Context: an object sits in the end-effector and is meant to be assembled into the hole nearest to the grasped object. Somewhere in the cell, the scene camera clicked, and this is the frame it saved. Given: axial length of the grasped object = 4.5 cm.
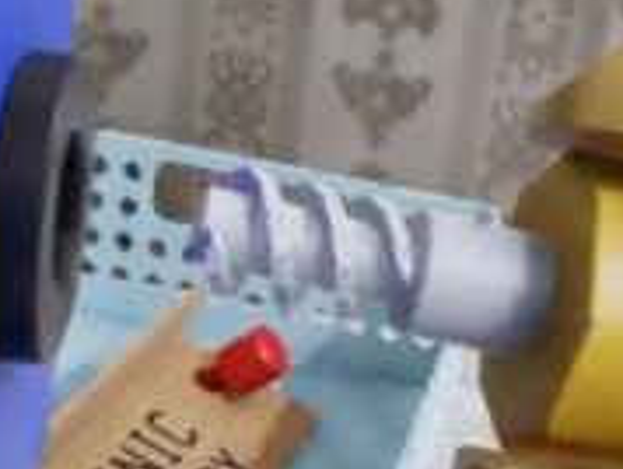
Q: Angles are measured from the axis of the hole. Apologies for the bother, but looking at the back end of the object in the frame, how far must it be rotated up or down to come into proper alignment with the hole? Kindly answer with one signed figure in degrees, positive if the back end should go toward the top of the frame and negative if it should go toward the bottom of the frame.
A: +7°
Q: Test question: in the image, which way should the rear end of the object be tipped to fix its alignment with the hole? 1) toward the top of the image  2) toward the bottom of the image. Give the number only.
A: 1
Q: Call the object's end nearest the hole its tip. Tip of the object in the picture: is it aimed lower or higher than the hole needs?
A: higher
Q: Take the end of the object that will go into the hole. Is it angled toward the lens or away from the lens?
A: Toward the lens
